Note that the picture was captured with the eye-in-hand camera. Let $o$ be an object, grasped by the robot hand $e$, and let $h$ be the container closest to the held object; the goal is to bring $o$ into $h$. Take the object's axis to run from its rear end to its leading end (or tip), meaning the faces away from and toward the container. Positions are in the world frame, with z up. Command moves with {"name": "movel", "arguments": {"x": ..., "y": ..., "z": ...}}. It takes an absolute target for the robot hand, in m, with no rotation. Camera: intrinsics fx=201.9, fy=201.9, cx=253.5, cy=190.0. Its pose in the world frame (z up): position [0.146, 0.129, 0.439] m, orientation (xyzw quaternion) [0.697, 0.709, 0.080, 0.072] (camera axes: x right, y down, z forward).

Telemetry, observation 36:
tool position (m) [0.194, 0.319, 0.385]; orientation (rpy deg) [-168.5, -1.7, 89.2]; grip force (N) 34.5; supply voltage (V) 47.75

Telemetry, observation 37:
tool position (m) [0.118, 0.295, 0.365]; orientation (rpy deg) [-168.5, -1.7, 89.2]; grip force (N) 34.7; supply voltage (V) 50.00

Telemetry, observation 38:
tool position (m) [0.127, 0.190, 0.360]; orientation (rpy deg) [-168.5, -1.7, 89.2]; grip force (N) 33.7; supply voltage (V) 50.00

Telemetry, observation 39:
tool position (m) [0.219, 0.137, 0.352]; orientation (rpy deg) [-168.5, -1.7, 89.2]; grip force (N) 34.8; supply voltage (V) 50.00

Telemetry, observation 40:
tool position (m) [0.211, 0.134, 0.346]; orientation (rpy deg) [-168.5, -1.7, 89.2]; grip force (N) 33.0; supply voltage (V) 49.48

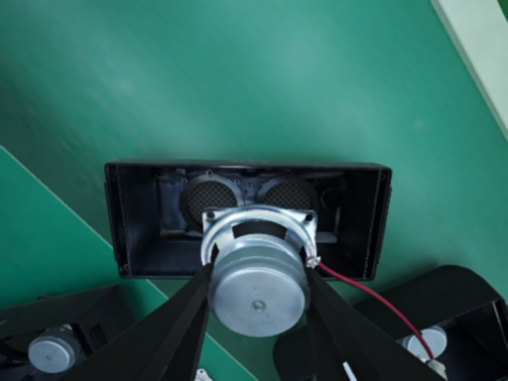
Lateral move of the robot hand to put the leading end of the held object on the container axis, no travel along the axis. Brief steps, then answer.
Now at [0.211, 0.134, 0.346]
Move by [-0.001, -0.007, 0.000]
x: 0.211 - 0.001 = 0.210
y: 0.134 - 0.007 = 0.127
z: 0.346 + 0.000 = 0.346
So: {"name": "movel", "arguments": {"x": 0.210, "y": 0.127, "z": 0.346}}
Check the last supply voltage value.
49.48 V
